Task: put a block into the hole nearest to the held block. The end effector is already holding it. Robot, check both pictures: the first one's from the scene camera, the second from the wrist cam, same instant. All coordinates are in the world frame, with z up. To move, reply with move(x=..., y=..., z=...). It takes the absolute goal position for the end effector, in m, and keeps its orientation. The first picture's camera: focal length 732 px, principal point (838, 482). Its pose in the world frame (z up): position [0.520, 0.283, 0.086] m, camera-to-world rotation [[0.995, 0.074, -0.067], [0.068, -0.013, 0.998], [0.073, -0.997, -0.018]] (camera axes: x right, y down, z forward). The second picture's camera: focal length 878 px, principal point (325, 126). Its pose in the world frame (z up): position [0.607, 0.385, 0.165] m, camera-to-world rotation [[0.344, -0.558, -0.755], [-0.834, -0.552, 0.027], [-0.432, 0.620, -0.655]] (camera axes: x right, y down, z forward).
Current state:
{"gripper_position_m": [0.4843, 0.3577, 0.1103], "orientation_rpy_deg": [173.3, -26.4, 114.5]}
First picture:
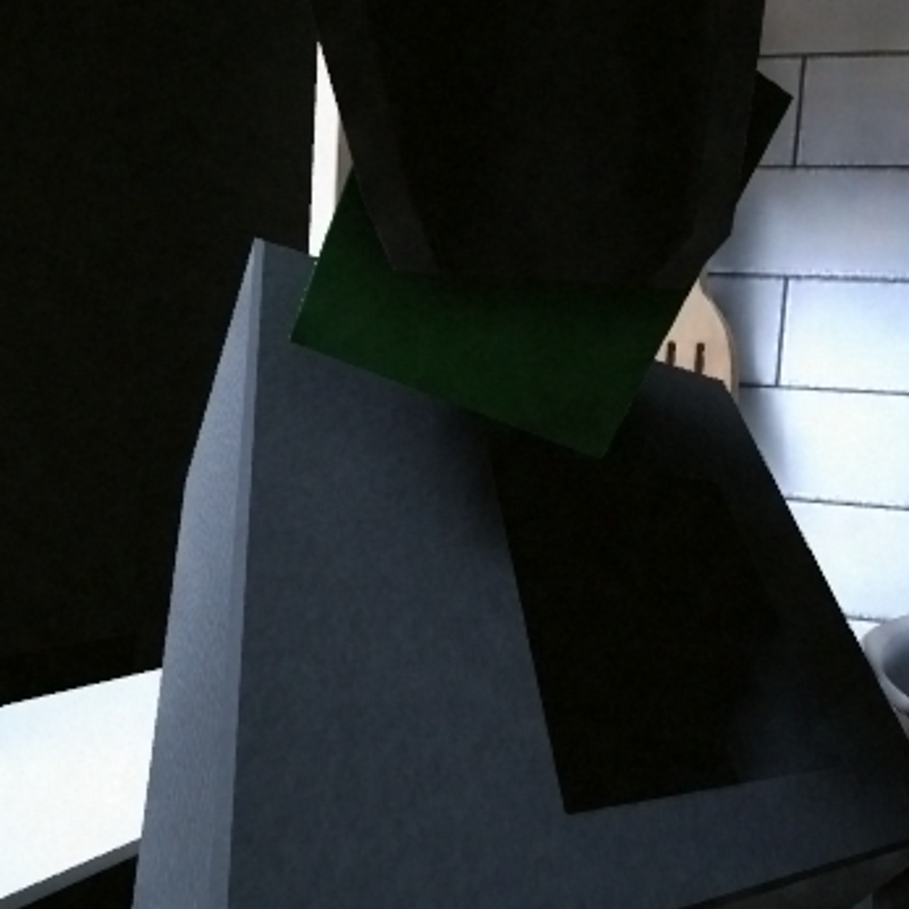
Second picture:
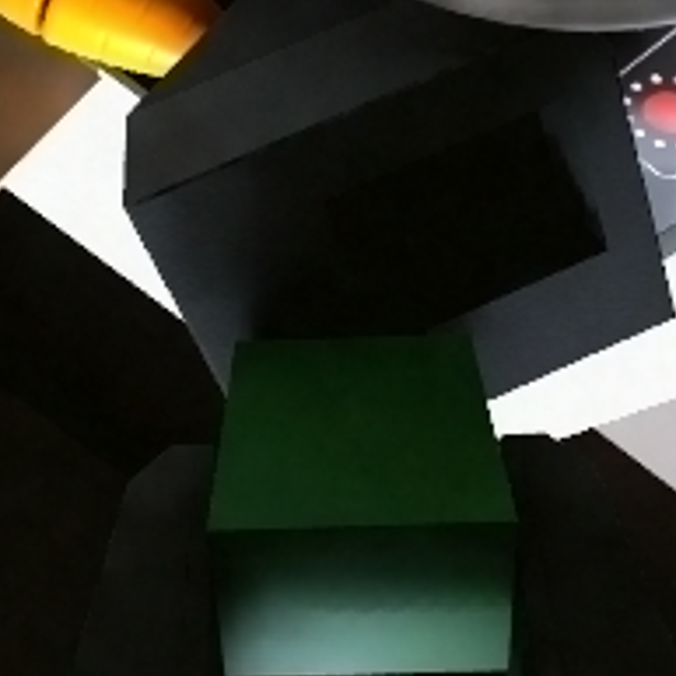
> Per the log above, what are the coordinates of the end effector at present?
[0.4843, 0.3577, 0.1103]
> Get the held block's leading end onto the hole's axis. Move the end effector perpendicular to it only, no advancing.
move(x=0.5105, y=0.3544, z=0.0887)
